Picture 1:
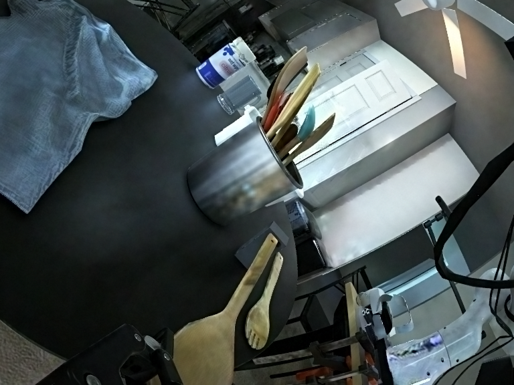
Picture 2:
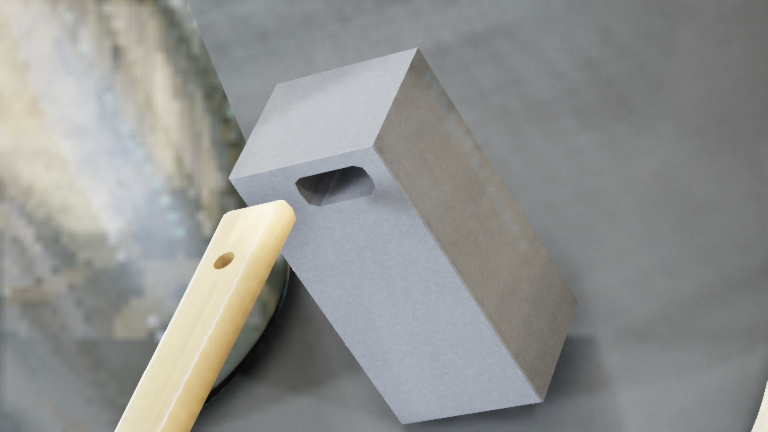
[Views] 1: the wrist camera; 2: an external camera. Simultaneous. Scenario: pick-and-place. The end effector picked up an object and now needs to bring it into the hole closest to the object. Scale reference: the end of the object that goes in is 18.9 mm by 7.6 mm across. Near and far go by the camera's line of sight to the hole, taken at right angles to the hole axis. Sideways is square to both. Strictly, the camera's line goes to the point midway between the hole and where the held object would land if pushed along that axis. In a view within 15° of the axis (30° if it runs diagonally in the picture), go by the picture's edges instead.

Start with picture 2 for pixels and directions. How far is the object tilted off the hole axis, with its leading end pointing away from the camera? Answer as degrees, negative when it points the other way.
0.1
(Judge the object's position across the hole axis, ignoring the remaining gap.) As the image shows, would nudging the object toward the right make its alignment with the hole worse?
No
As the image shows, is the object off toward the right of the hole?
No
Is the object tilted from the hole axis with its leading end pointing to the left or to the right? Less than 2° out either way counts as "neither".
neither
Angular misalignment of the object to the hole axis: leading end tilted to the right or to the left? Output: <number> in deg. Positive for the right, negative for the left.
0.6
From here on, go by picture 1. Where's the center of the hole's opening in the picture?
[276, 242]
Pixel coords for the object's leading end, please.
[273, 237]
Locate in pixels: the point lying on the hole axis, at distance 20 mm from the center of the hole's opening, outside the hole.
[273, 247]
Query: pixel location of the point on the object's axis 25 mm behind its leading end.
[270, 243]
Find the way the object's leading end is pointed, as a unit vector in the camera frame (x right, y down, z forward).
[0.25, -0.18, 0.95]
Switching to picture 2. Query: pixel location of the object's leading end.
[262, 212]
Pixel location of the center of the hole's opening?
[335, 186]
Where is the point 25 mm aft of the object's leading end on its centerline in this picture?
[224, 286]
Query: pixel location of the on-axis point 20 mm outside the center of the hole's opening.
[308, 243]
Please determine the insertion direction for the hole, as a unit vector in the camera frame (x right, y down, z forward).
[0.30, -0.67, 0.68]
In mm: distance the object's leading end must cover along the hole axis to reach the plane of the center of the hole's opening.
14 mm
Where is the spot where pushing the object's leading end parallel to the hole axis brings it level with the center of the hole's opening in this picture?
[281, 173]
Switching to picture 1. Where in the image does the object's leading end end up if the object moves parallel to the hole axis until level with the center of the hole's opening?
[274, 234]
